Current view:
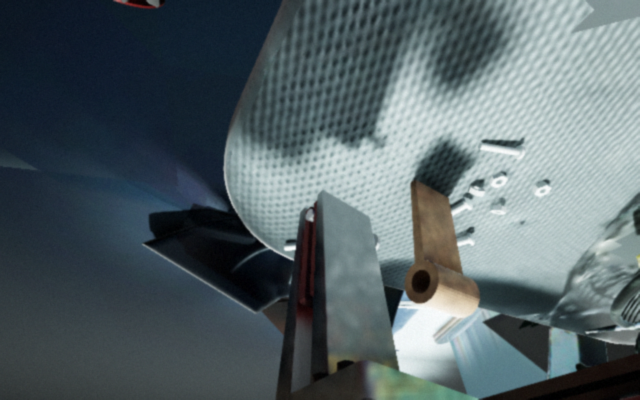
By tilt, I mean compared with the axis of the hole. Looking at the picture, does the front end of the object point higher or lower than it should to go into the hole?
lower
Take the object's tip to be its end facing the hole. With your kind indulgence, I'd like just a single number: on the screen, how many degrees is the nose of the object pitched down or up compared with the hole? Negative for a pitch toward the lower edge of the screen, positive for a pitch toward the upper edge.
-2°
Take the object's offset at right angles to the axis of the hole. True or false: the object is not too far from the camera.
False
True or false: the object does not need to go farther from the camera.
True
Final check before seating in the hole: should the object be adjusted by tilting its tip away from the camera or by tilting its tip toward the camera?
It should be adjusted by tilting its tip 2° toward the camera.
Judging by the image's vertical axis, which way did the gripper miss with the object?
Up
